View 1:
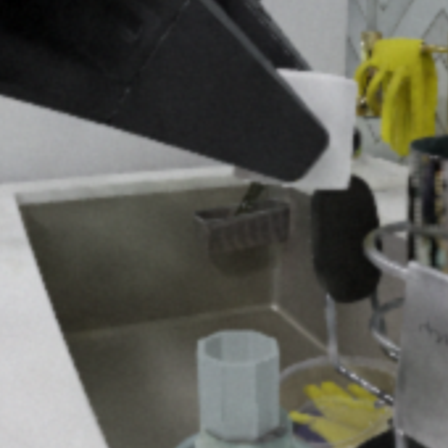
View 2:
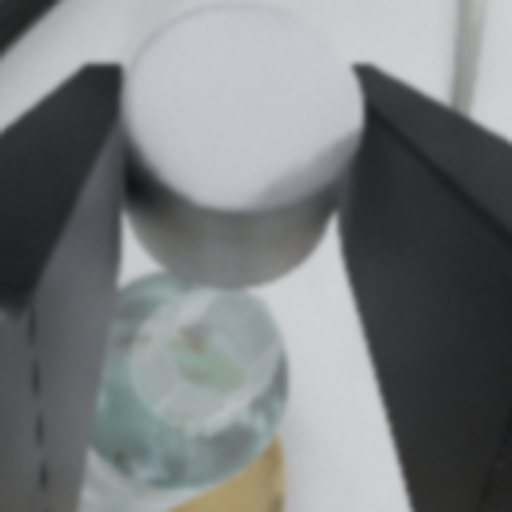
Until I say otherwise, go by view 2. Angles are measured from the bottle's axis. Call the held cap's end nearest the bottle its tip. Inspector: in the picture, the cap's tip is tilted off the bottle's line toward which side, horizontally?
Right

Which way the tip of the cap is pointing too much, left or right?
It points too much to the right.

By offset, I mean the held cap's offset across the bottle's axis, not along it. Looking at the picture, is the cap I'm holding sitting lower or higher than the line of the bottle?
higher

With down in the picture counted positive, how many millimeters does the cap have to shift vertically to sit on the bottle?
8.7 mm

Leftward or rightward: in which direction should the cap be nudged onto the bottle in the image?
Rightward

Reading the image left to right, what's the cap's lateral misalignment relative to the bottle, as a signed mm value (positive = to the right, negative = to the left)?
-6.4 mm
